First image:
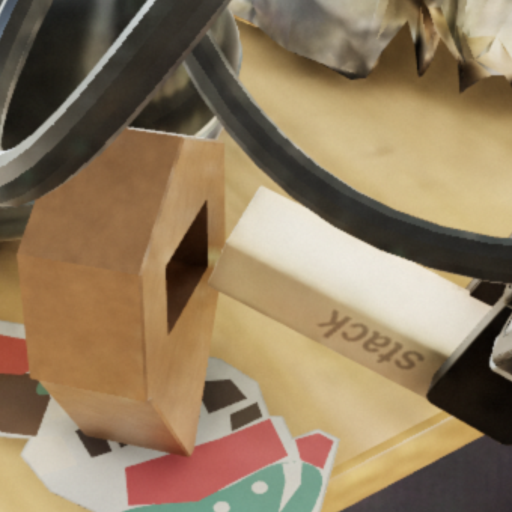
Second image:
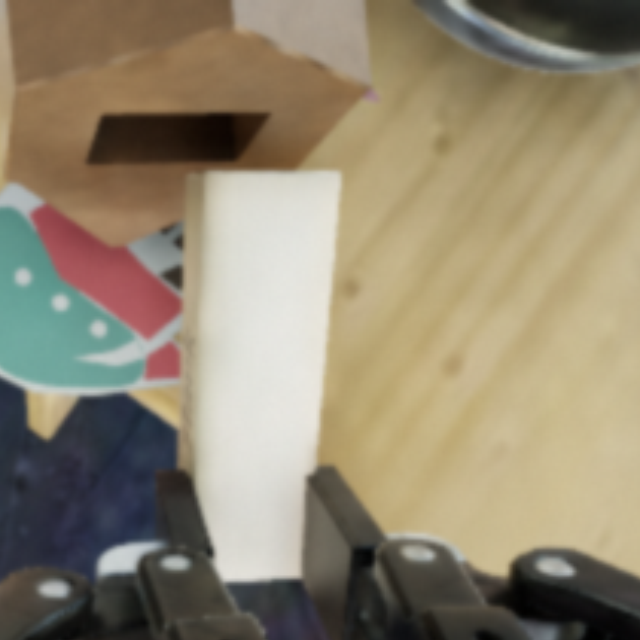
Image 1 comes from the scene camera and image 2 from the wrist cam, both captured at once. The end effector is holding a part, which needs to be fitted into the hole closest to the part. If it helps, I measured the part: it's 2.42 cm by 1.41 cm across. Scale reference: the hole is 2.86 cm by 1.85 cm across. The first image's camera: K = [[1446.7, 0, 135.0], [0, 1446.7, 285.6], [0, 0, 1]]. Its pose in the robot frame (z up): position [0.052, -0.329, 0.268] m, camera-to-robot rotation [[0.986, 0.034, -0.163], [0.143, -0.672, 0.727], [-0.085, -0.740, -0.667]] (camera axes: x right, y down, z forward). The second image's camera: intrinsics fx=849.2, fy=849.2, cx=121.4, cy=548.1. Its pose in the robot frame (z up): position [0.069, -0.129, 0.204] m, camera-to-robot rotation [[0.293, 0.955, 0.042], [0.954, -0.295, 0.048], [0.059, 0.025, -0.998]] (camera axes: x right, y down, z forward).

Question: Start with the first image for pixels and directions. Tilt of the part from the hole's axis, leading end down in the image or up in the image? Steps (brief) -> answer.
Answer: Leading end at [233, 234]
50 mm back along its center line: [432, 336]
If it were straight, that would be at [454, 270]
The difference has a component of 69.3 px down in the image
At about 4.54 px/mm, that's 69.3 / 4.54 = 15.3 mm
Its back end leans asin(15.3 / 50) = 18° that way, so its leading end points up in the image
Answer: up
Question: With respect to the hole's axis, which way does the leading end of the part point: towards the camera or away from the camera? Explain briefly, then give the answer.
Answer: If it were straight, the part would be seen about 76° from end-on
It's seen about 87° from end-on
Its back end leans 87 - 76 = 11° away from the camera, so its leading end points towards the camera
Answer: towards
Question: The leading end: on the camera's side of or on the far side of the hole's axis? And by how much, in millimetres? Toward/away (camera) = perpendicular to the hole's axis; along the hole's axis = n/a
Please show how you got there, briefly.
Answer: The first image: leading end at [233, 234], hole at [187, 266]
The second image: leading end at [261, 172], hole at [174, 139]
Let g be the gap along the axis, d the offset away from the first image's camera, and s the offset downward in the first image
s ≈ -8.7 mm
In the first image it looks 9.1 mm out along the axis: 0.96 g + 0.27 d = 9.1
In the second image it looks 14.4 mm across the axis (right is positive): 0.62 d - 0.79 s = 14.4
Solving: g = 6.1 mm, d = 12.1 mm
Answer: far side, 12.1 mm
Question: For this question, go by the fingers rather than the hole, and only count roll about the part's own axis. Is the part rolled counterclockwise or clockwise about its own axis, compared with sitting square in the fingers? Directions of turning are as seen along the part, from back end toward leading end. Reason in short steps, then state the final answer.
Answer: Across its leading end, its midline runs from [224, 255] to [243, 212]
Square in the fingers, that would run from [225, 253] to [242, 214]
So it's rolled about 6° clockwise
Answer: clockwise
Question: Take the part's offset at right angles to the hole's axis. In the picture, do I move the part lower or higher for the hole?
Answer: Move it lower in the picture.
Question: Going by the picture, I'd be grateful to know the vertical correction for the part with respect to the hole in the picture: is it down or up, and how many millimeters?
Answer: Down, 8.7 mm
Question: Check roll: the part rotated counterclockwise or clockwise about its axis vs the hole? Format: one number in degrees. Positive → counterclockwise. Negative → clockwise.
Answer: 3
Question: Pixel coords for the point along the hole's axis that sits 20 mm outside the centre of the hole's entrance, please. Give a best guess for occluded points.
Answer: [275, 281]
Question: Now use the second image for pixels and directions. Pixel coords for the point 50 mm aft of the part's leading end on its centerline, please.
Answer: [245, 450]
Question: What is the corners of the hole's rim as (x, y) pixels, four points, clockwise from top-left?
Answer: [101, 114], [272, 112], [236, 161], [84, 164]
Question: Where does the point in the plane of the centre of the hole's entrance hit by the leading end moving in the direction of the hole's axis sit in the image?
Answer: [257, 138]
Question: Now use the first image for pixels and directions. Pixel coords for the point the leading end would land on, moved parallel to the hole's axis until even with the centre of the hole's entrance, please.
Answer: [208, 230]
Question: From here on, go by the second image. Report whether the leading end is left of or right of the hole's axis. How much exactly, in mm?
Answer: right, 14.2 mm
